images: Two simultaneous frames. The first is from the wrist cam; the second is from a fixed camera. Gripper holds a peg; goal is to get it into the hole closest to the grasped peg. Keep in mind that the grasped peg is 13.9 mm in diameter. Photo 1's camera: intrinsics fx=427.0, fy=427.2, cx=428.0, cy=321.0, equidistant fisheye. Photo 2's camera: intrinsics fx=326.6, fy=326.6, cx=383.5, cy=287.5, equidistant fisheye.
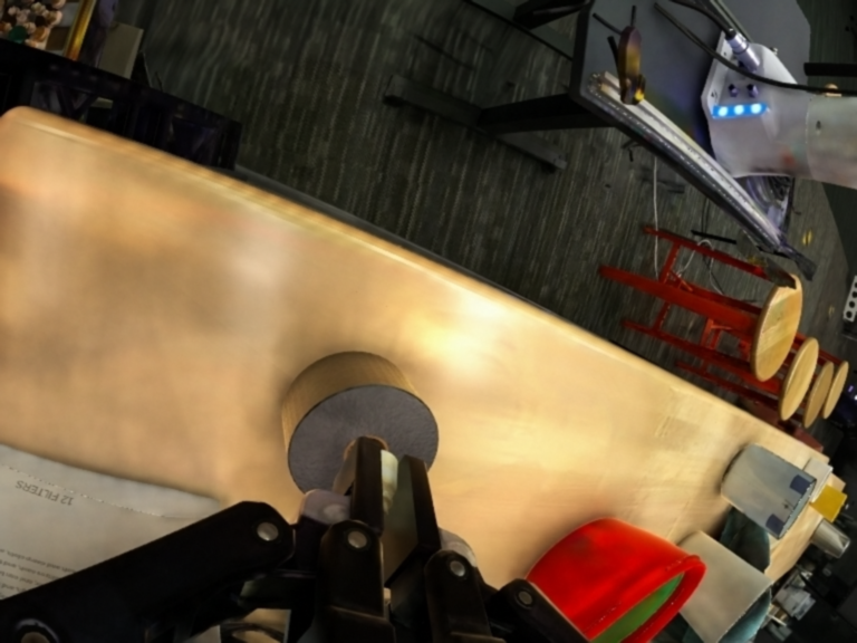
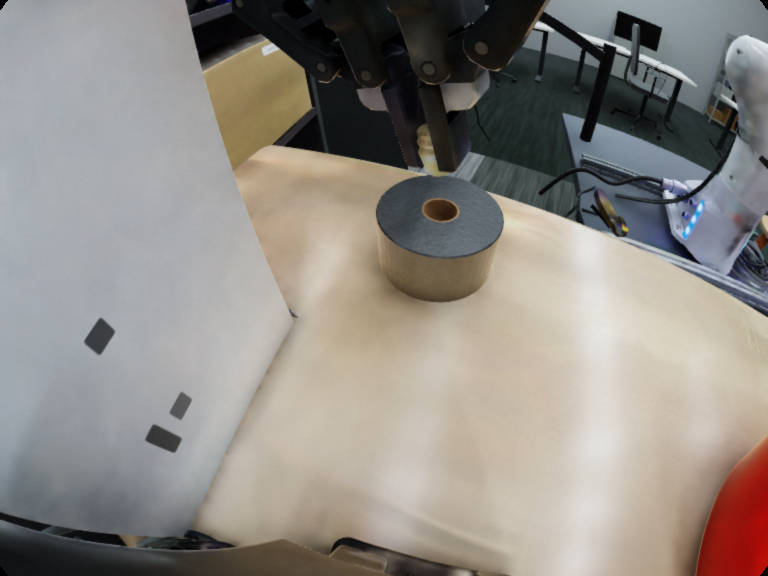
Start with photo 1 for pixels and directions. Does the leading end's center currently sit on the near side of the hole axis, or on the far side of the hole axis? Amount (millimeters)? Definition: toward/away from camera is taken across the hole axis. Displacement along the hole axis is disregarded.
near side, 8.9 mm

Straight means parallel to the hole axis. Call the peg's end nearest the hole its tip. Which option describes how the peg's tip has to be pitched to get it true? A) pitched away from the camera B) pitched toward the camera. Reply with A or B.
A

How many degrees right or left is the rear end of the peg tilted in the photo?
21.5° left.
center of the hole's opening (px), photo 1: (366, 454)
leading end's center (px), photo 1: (377, 462)
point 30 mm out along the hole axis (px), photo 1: (390, 510)
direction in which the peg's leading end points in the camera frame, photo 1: [-0.02, -0.48, 0.88]
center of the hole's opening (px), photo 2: (440, 209)
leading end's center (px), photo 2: (441, 166)
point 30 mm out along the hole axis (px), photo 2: (445, 150)
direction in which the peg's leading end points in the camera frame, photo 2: [0.38, 0.42, 0.82]
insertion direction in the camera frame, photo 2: [0.05, 0.60, 0.80]
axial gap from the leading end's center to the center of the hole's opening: 16.9 mm
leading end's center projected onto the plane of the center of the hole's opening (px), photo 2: (438, 197)
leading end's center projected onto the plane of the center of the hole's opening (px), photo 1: (364, 434)

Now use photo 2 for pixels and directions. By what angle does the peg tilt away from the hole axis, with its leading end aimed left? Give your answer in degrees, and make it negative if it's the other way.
-17.8
